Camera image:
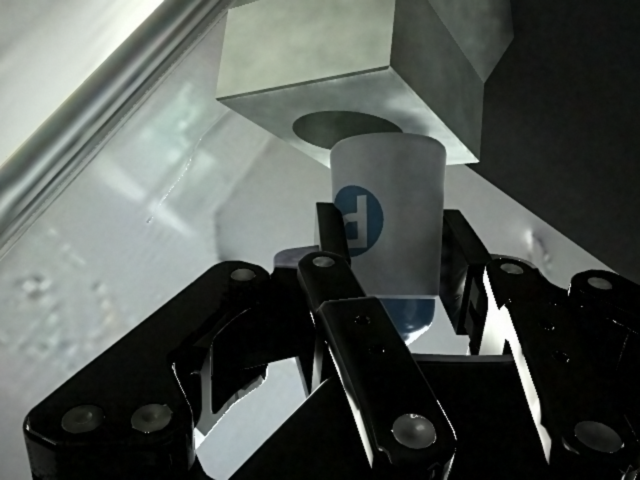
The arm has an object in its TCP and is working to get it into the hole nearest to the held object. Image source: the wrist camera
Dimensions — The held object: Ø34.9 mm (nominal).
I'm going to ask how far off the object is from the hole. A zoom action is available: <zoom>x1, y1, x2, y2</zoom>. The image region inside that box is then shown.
<zoom>230, 0, 600, 370</zoom>
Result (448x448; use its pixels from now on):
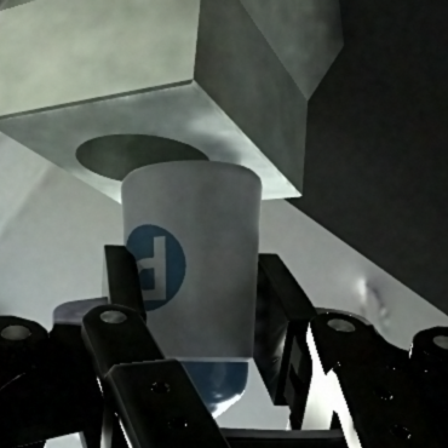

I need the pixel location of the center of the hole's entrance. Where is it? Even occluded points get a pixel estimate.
(142, 161)

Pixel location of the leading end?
(190, 176)

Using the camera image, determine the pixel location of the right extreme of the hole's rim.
(210, 167)

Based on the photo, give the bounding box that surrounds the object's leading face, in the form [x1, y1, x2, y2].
[122, 157, 260, 192]

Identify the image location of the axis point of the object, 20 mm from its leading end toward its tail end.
(190, 255)

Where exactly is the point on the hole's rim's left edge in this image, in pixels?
(75, 156)

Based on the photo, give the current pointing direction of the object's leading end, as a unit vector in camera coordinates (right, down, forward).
[0.01, -1.00, 0.09]

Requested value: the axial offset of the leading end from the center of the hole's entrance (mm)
6

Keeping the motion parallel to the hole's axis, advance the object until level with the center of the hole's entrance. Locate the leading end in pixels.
(192, 155)

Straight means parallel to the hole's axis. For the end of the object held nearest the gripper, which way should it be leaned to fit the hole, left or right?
left

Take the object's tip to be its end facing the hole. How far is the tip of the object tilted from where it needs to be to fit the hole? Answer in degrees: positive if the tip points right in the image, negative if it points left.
-5°

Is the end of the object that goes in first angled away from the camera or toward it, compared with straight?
toward

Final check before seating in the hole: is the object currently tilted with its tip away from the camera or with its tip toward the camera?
It is tilted with its tip 5° toward the camera.

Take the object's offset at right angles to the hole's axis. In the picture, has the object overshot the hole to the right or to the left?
It has overshot to the right.

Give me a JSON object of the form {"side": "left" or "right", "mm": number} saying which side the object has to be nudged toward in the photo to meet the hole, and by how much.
{"side": "left", "mm": 13}

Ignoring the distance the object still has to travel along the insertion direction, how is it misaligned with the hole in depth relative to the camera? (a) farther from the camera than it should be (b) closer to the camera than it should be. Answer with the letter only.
b
